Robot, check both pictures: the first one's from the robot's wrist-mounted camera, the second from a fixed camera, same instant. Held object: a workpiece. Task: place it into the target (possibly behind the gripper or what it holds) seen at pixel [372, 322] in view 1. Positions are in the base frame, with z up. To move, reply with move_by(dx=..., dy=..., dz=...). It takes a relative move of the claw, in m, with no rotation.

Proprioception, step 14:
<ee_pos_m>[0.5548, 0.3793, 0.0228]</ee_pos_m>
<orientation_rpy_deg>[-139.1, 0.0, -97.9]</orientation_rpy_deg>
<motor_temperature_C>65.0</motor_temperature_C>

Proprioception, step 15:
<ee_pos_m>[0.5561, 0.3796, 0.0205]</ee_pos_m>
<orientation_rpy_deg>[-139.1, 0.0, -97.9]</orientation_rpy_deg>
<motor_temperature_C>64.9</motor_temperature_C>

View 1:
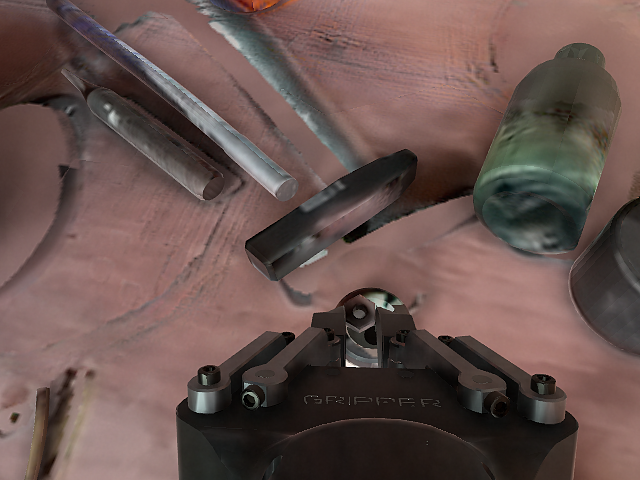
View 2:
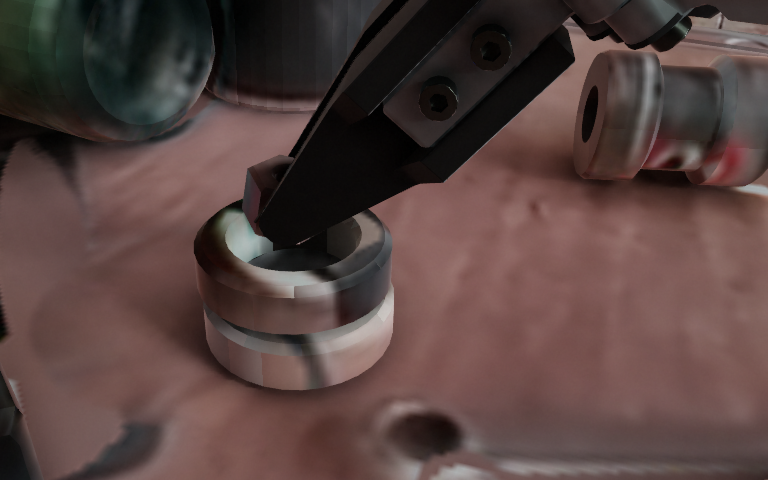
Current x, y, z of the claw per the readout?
[0.5561, 0.3796, 0.0205]
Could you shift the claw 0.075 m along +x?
move_by(dx=0.0750, dy=0.0000, dz=0.0000)
